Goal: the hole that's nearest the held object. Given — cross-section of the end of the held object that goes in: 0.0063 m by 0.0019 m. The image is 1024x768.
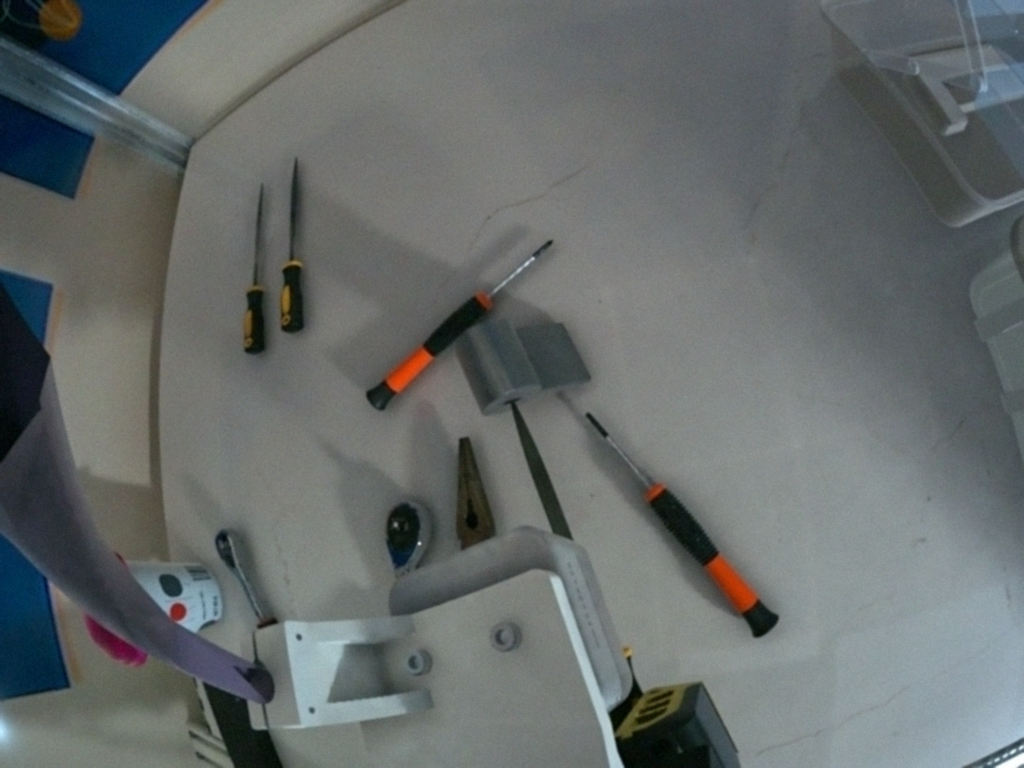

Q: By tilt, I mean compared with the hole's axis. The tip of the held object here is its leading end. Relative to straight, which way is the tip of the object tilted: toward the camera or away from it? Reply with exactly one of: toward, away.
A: away

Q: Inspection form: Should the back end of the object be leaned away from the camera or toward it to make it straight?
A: The back end should be leaned 9° away from the camera.

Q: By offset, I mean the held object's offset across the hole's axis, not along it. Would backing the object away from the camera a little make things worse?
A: No

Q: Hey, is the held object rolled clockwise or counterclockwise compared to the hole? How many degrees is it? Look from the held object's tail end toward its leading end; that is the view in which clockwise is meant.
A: Can't tell exactly from this view: probably between 15° clockwise and 19° counterclockwise. I'd look again from closer, or from another side.

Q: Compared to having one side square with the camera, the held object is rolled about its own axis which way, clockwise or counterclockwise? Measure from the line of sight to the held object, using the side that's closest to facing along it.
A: clockwise

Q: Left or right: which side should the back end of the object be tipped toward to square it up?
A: Right

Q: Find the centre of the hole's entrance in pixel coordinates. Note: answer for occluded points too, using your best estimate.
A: (512, 401)

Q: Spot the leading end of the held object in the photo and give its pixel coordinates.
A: (512, 402)

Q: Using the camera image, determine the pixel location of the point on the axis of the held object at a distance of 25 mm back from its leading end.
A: (531, 453)

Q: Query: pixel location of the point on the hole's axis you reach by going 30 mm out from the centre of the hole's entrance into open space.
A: (539, 460)

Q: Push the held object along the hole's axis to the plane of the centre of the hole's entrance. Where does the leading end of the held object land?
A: (510, 398)

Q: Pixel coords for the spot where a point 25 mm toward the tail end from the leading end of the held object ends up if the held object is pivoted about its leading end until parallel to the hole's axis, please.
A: (536, 453)
